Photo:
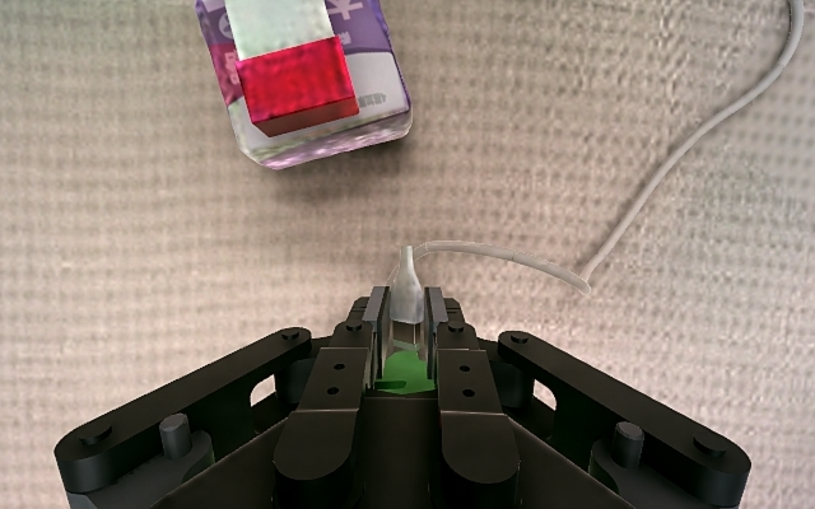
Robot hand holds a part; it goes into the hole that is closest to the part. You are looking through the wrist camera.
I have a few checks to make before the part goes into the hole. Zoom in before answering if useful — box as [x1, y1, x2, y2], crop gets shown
[270, 150, 520, 400]
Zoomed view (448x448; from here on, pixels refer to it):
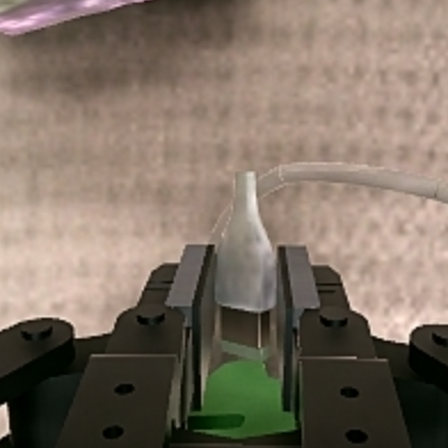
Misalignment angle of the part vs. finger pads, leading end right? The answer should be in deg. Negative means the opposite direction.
1
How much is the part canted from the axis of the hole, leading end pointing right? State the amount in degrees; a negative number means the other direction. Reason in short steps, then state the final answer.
Leading end at (245, 354)
30 mm back along its center line: (244, 231)
If it were straight, that would be at (231, 231)
The difference has a component of 12.9 px right
At about 4.22 px/mm, that's 12.9 / 4.22 = 3.1 mm
Its back end leans asin(3.1 / 30) = 6° that way, so its leading end points left
=> -6
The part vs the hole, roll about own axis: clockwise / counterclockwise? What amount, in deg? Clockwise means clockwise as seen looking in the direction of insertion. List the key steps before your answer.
Across its leading end, its midline runs from (226, 349) to (265, 360)
Matched to the hole, that would run from (220, 353) to (269, 356)
So it's rolled about 29° clockwise
=> 29 degrees clockwise
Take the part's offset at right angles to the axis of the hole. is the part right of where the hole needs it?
yes
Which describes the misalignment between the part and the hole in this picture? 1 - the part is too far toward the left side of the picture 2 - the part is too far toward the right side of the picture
2
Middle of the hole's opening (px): (211, 422)
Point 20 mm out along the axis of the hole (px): (202, 340)
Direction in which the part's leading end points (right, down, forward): [0.00, 1.00, 0.08]
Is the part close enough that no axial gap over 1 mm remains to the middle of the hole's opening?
No
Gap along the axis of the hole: 14.8 mm
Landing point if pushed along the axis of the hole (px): (251, 414)
